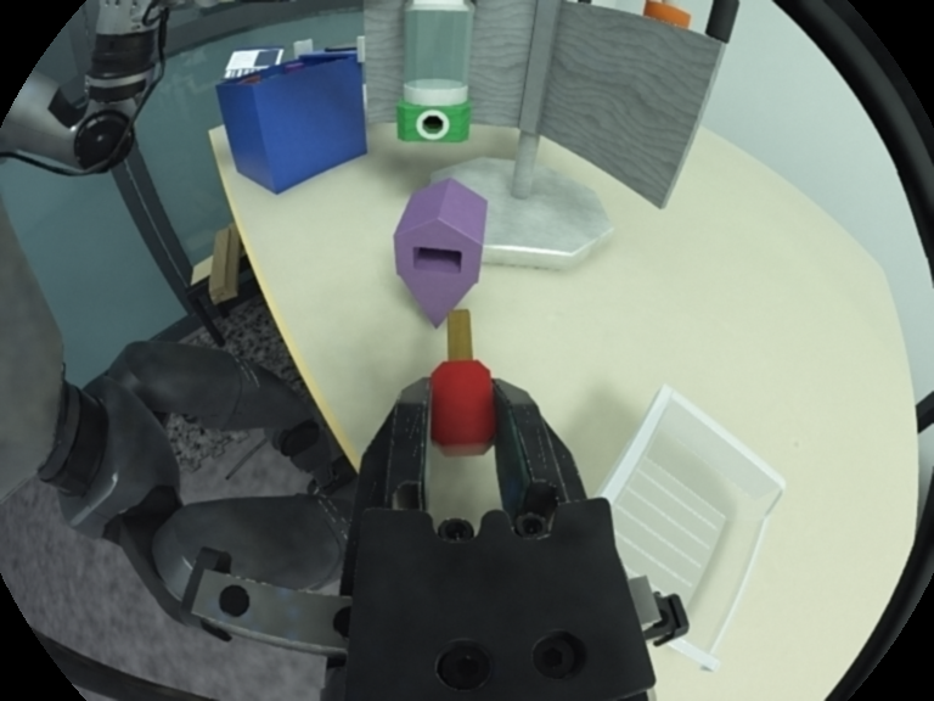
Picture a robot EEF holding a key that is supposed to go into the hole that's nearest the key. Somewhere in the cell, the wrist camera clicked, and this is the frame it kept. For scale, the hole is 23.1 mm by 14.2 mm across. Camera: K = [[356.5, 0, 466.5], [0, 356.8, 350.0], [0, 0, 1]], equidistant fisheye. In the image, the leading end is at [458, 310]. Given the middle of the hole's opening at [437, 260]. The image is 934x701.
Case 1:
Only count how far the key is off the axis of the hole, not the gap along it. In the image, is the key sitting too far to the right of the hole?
Yes
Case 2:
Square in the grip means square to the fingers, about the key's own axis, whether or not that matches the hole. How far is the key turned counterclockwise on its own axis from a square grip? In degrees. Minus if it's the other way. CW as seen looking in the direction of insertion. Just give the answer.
6
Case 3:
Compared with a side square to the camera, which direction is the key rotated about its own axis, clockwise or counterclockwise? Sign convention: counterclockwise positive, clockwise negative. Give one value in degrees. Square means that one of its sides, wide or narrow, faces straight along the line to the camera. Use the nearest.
1
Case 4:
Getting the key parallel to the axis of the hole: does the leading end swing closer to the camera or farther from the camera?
Closer
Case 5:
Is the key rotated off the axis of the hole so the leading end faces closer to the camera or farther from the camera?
Farther
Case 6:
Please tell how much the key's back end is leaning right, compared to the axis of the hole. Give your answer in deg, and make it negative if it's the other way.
7
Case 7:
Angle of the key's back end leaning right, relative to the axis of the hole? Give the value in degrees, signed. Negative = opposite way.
7
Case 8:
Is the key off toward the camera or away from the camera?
toward the camera
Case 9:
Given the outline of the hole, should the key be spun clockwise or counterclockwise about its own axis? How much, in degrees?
Clockwise, 6°
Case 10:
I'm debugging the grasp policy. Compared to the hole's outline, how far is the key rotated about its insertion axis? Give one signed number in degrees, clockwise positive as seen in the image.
-6°
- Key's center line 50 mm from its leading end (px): [462, 421]
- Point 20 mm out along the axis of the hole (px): [430, 289]
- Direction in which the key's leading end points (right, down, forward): [-0.04, -0.77, 0.64]
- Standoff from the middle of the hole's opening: 33 mm
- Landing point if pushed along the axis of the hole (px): [466, 259]
